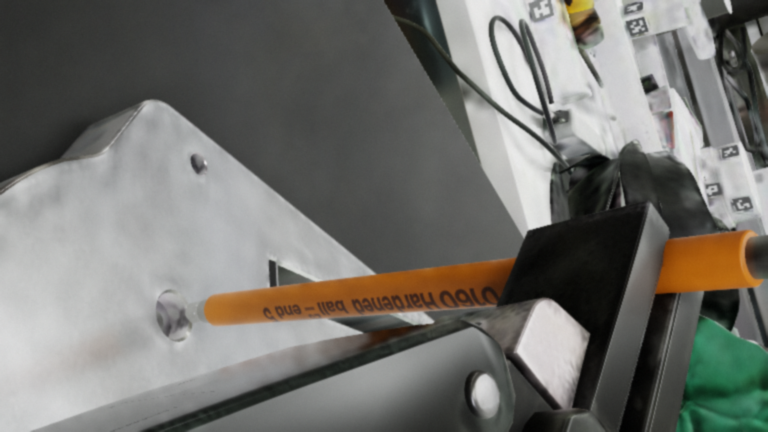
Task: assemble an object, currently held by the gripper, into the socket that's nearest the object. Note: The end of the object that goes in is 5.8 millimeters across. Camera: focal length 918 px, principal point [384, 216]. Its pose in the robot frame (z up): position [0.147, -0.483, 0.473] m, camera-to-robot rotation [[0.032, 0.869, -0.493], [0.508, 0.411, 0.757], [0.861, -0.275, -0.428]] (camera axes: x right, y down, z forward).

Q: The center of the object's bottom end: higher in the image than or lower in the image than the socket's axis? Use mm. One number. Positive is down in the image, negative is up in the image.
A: 1
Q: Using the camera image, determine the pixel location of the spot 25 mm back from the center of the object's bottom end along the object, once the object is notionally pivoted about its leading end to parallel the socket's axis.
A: [275, 287]
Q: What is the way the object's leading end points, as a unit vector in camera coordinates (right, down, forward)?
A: [-0.68, 0.13, 0.72]
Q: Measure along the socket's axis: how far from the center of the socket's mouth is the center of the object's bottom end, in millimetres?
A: 5 mm
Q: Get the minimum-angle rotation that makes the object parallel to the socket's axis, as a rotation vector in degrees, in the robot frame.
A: [-15, -16, 0]
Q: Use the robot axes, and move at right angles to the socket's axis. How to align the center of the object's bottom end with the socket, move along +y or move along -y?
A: -y
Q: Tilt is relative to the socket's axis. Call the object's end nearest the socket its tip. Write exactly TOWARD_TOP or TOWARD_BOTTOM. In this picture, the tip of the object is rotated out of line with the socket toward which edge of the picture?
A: TOWARD_TOP
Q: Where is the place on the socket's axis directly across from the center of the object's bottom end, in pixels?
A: [190, 310]
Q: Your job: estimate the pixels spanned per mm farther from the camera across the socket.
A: 2.7
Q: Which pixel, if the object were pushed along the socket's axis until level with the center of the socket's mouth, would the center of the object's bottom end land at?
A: [176, 317]
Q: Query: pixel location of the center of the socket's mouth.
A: [174, 315]
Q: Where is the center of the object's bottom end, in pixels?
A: [192, 312]
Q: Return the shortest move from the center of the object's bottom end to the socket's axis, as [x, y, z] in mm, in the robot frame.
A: [-0.2, -0.7, 0.0]
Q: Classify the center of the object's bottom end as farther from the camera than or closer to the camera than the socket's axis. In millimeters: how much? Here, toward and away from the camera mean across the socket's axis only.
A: 0 mm
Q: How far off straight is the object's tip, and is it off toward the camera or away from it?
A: 21°, away from the camera
